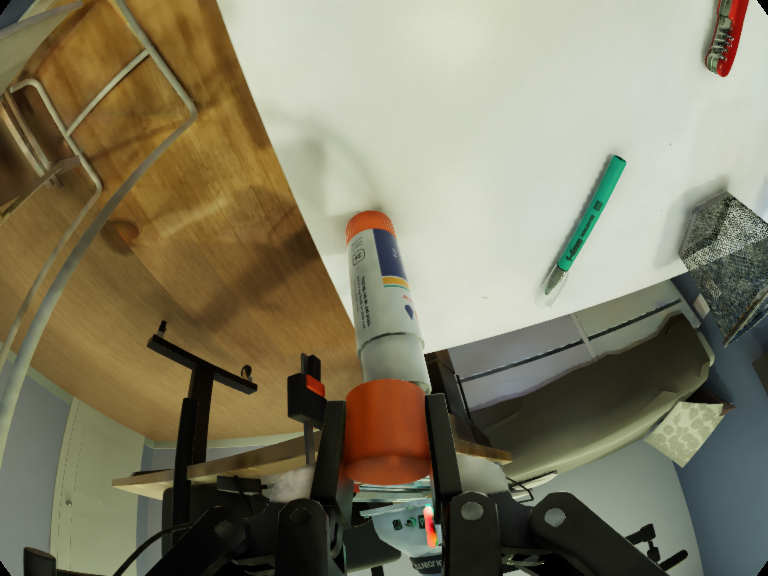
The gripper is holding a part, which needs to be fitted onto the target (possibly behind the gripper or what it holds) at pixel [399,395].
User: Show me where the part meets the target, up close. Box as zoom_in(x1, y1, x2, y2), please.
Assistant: zoom_in(310, 310, 490, 490)
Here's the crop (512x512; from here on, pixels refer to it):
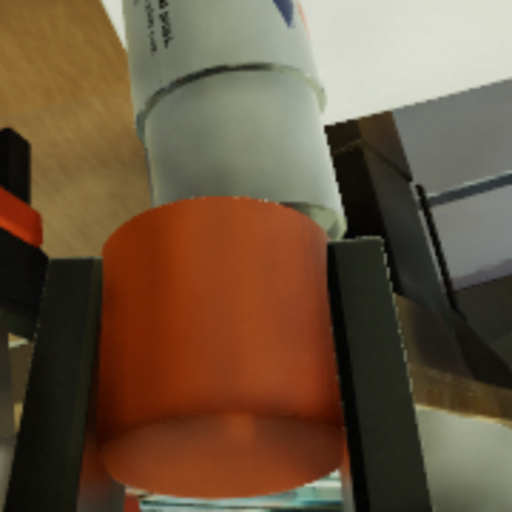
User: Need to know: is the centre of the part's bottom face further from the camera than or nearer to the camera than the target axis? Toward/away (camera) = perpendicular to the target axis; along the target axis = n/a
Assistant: nearer
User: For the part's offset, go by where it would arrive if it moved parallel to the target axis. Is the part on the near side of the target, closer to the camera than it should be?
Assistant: Yes
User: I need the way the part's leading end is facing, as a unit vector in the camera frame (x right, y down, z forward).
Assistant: [-0.03, -0.59, 0.80]
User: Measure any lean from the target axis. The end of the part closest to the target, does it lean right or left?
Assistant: It leans right.
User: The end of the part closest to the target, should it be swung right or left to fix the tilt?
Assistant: It should be swung left.
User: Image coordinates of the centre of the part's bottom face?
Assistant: [217, 264]
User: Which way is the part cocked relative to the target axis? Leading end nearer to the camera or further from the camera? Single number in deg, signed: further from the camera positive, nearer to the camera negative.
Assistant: 11.8
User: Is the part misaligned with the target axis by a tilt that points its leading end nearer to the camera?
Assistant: no
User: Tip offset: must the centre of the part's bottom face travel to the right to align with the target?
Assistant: yes
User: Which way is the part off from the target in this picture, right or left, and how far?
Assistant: Left, 5 mm
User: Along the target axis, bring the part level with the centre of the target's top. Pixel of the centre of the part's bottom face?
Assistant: [210, 224]
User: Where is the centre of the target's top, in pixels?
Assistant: [255, 244]
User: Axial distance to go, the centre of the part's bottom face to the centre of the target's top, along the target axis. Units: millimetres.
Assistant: 5 mm
